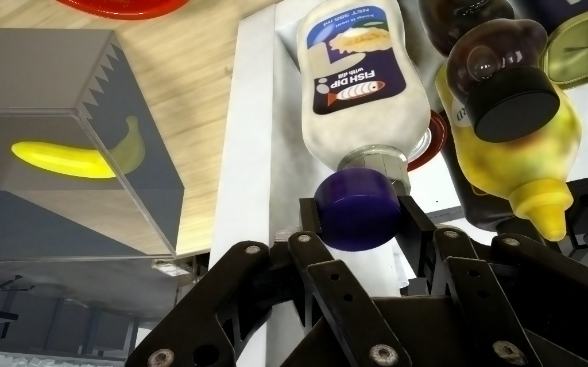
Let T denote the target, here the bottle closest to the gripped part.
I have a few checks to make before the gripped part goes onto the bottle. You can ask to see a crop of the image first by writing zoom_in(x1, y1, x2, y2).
zoom_in(210, 80, 450, 320)
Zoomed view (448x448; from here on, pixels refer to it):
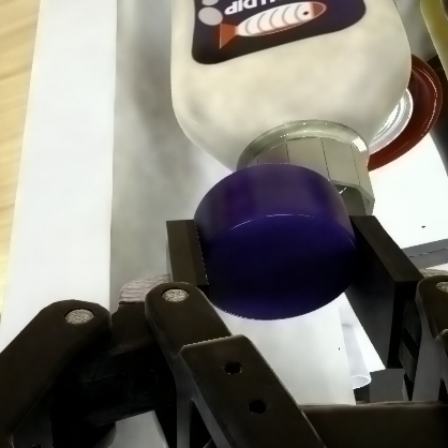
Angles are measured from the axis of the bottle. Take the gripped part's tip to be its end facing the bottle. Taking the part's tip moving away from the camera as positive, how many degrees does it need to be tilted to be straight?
-13°
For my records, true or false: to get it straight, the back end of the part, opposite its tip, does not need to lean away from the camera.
False
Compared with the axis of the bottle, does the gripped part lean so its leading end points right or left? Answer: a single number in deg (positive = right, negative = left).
-4
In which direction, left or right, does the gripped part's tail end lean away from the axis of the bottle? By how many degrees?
4° right
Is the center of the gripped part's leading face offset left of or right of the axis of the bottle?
left
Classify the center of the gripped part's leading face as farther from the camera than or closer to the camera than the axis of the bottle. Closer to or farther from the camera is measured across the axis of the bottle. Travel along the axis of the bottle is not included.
closer
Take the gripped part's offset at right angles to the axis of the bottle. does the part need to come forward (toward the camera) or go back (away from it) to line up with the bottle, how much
back, 13.8 mm
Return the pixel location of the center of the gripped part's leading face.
(266, 221)
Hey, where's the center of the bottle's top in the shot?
(309, 215)
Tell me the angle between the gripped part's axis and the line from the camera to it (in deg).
47
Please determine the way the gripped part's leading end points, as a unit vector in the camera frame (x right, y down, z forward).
[-0.03, -0.68, 0.73]
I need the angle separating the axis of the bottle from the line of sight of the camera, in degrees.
60
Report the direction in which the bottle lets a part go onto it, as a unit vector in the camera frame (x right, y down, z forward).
[-0.02, -0.84, 0.55]
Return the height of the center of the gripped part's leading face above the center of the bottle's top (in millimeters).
7.7
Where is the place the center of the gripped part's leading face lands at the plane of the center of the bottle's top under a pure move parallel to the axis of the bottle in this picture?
(263, 197)
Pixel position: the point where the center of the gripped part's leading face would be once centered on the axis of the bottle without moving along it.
(314, 239)
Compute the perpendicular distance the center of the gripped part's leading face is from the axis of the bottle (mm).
18.1
